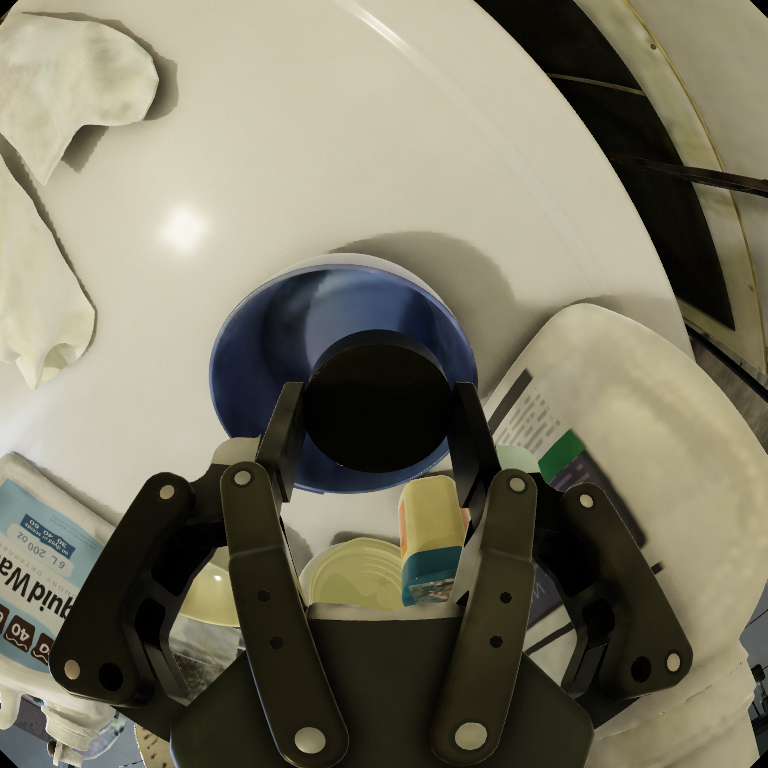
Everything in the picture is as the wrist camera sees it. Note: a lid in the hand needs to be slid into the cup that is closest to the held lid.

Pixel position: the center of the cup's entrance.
(340, 401)
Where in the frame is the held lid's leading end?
(377, 394)
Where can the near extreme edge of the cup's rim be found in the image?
(345, 267)
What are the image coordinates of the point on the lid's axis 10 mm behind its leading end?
(378, 409)
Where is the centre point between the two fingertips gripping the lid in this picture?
(378, 390)
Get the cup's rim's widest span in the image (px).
261 px
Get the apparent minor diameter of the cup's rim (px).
221 px
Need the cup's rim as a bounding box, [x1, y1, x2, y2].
[213, 269, 473, 491]
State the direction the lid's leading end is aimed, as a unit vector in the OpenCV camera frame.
[-0.04, -0.47, 0.88]
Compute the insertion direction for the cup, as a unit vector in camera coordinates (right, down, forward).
[-0.03, -0.52, 0.85]
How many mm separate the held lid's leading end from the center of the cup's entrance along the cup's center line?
6 mm
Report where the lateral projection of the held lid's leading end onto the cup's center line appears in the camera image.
(338, 411)
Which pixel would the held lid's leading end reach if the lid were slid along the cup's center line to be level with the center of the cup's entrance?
(377, 385)
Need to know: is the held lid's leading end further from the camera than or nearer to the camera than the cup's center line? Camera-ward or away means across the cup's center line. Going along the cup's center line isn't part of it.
Nearer
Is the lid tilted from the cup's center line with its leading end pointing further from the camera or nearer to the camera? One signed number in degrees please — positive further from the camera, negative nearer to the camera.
3
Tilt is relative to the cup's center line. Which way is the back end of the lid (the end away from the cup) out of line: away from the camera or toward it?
Toward it
